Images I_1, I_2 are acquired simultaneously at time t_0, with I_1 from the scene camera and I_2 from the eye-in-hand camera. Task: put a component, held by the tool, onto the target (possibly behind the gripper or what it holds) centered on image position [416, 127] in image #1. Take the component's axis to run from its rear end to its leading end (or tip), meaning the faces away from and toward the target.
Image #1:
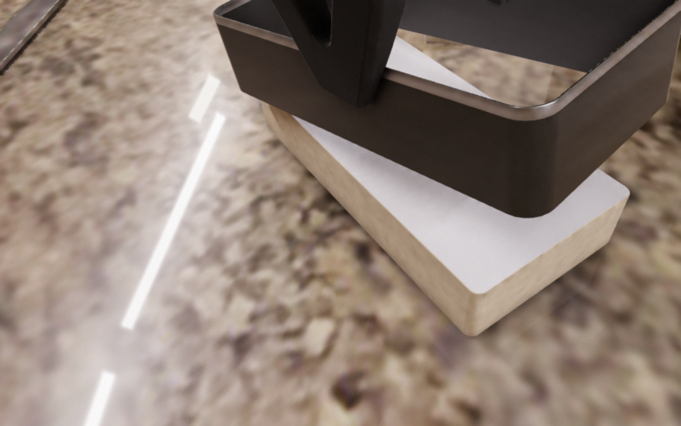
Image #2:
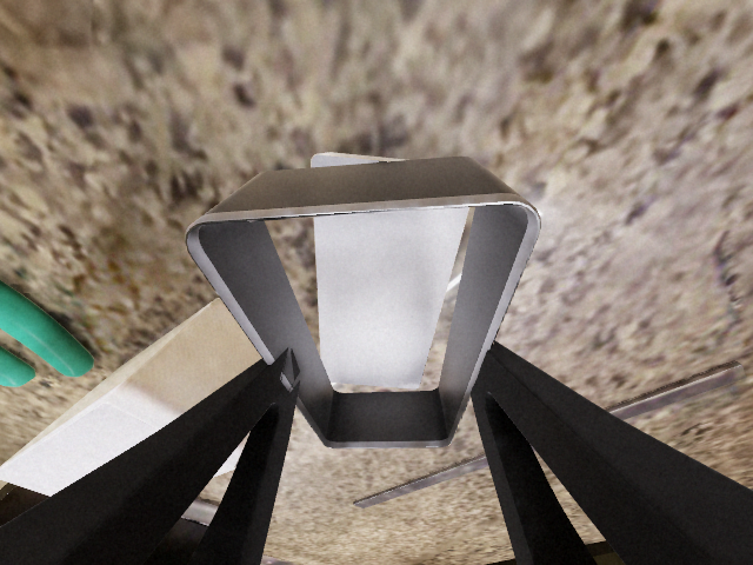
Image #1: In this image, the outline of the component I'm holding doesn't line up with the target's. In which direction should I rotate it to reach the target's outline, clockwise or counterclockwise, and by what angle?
Clockwise, 9.1°.
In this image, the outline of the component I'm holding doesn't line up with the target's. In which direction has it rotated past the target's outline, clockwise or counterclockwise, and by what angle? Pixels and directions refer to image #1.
Counterclockwise, 9.1°.
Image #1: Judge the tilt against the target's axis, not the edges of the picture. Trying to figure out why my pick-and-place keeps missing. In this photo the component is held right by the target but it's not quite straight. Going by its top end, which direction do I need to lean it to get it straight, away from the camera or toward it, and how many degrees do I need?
Toward the camera, 6.5°
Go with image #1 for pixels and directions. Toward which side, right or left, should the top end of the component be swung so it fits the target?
right
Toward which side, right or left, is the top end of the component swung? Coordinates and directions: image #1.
left
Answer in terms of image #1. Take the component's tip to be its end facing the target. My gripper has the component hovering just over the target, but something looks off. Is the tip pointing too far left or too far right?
Too far right.
